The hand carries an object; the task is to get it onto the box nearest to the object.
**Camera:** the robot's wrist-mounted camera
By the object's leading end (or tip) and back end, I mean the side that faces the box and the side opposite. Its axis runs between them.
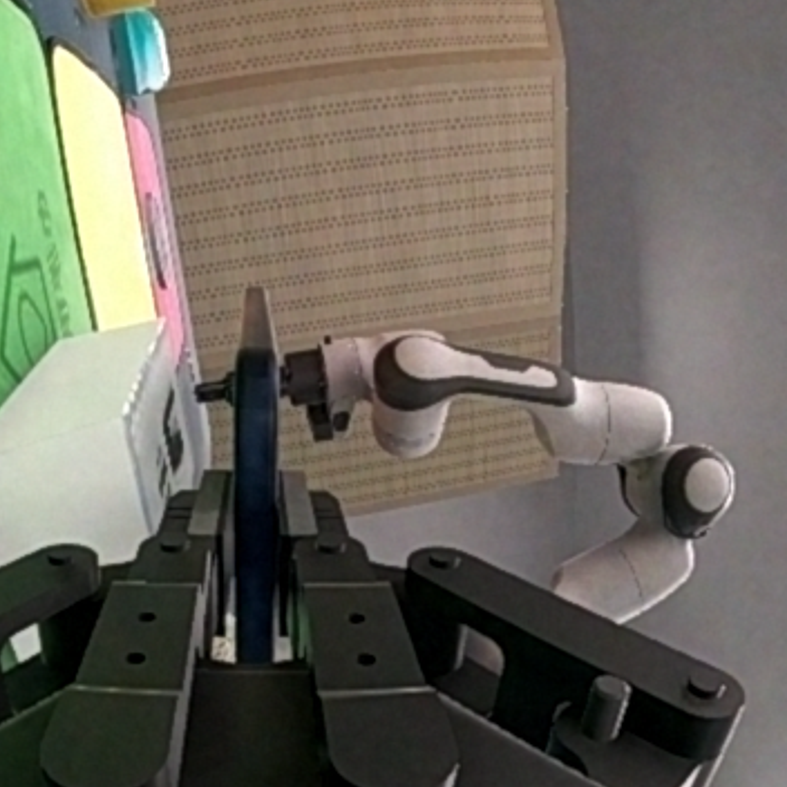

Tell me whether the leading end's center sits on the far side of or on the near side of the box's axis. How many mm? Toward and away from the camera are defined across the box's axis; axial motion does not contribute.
Can't tell exactly from this view: probably between 2 mm to the far side and 26 mm to the far side. A closer look or another angle would help.
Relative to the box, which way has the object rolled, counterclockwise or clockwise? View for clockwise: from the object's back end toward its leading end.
clockwise
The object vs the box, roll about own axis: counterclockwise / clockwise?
clockwise
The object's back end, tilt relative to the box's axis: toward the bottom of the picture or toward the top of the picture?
down
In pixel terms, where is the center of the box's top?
(170, 447)
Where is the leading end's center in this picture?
(241, 436)
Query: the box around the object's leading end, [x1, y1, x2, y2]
[232, 283, 245, 716]
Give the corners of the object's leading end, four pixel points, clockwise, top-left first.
(245, 283), (244, 466), (234, 716), (232, 362)
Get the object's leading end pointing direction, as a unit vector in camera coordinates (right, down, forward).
[-1.00, -0.01, -0.02]
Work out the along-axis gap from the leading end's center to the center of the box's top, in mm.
22 mm
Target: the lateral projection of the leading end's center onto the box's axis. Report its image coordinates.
(240, 436)
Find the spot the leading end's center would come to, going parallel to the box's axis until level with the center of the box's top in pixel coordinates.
(172, 447)
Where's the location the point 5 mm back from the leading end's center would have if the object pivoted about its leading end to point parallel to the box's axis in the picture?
(256, 434)
